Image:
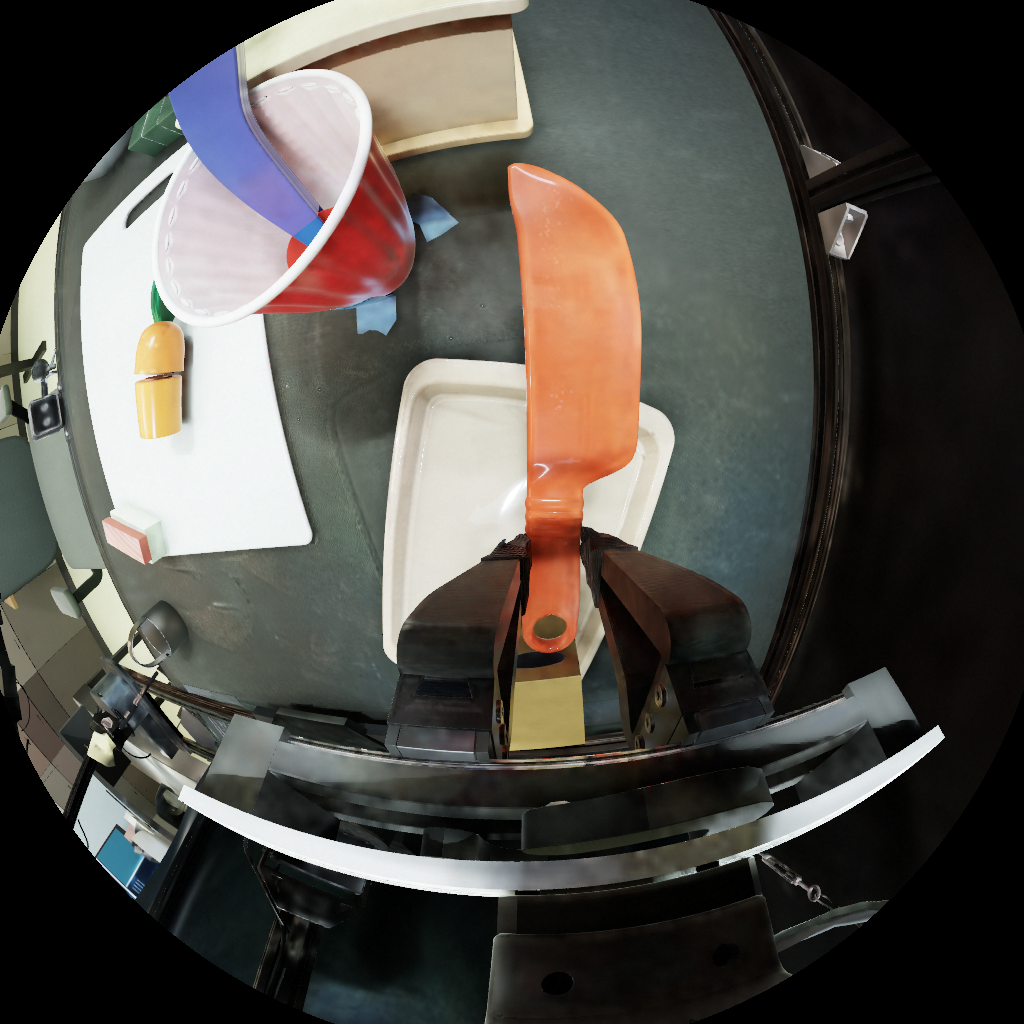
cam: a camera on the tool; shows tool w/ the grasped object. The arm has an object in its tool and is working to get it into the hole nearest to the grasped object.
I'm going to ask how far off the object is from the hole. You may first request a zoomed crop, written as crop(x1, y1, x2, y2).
crop(430, 460, 660, 690)
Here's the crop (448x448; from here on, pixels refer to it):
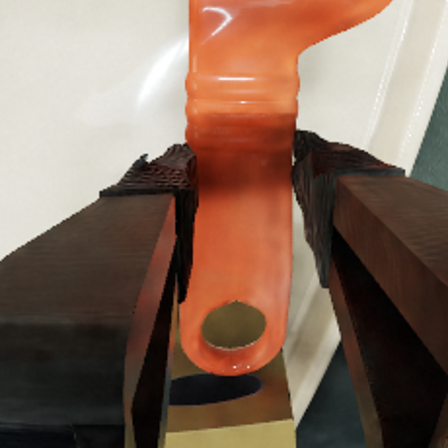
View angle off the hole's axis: 46 degrees
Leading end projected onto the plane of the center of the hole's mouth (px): x=229, y=371
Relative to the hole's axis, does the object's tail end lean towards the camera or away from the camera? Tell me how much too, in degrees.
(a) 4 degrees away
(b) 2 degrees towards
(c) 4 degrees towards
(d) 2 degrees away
c
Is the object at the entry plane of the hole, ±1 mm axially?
Yes
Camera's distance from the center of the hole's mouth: 18.1 cm
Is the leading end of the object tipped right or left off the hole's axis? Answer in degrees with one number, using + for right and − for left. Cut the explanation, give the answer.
-10
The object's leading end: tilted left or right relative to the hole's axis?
Left
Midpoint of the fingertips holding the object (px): x=241, y=151
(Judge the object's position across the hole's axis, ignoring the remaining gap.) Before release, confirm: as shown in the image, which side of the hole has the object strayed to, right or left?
Right
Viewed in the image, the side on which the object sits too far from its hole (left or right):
Right
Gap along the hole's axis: 1 mm
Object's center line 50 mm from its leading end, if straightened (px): x=202, y=196
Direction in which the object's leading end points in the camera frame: [-0.01, 0.91, 0.42]
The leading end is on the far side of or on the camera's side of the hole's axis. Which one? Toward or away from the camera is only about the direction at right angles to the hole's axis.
Far side
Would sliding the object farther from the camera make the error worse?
Yes
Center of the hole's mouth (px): x=203, y=388
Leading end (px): x=228, y=368
